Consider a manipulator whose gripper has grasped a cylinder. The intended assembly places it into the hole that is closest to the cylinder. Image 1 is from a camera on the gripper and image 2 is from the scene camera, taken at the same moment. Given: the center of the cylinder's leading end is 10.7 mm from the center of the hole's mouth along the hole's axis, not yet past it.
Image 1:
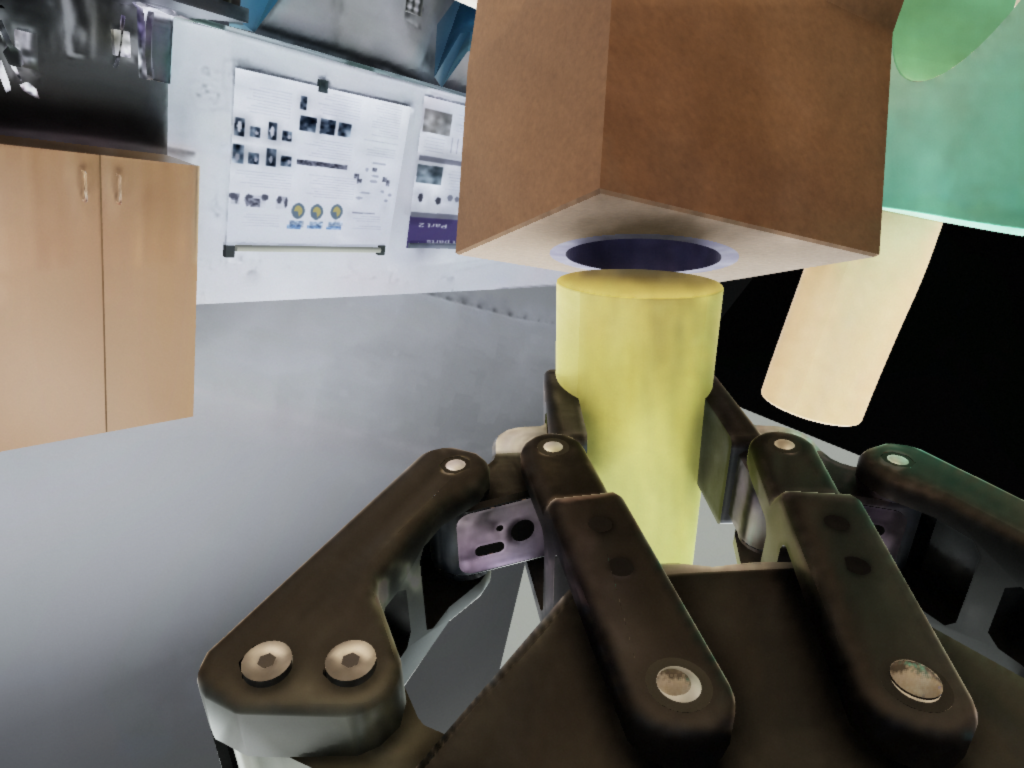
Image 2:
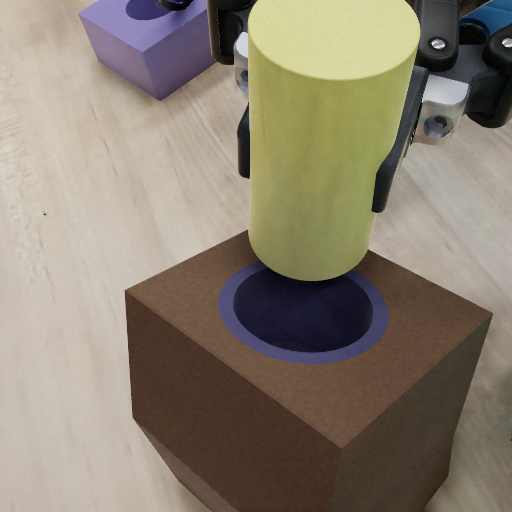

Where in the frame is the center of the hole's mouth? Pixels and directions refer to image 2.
[303, 304]
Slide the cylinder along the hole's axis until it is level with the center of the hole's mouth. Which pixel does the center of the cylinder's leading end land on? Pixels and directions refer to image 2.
[306, 259]
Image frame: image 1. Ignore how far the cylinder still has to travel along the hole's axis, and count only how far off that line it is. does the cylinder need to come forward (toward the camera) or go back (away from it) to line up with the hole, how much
back, 23.7 mm
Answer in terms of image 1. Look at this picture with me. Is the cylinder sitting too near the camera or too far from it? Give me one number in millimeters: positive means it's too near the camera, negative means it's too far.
+23.7 mm
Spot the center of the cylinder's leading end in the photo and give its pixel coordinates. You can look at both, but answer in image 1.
[637, 281]
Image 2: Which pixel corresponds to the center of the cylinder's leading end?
[309, 230]
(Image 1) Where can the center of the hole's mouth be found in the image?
[641, 257]
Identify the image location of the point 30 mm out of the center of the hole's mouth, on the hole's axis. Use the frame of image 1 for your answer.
[634, 369]
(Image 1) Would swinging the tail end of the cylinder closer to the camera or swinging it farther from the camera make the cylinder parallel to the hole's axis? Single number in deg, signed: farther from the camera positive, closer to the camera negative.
-20
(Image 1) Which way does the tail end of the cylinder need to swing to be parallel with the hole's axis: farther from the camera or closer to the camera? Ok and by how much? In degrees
closer, 20 deg
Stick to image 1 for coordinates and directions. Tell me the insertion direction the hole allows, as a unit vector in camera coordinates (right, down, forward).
[0.06, -1.00, 0.01]
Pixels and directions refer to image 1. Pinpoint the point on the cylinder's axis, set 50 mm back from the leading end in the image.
[624, 475]
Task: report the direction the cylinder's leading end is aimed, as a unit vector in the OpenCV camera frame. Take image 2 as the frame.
[-0.01, 0.59, 0.80]
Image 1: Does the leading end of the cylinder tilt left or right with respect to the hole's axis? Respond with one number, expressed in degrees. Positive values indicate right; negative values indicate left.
0
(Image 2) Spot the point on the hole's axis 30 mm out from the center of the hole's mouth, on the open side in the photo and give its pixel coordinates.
[314, 215]
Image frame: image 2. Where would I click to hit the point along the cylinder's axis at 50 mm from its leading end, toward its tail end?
[323, 107]
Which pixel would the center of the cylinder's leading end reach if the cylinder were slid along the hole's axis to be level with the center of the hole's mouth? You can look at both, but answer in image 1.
[640, 235]
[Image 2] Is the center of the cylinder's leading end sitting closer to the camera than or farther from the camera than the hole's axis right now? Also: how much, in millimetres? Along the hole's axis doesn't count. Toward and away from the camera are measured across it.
farther, 23.7 mm
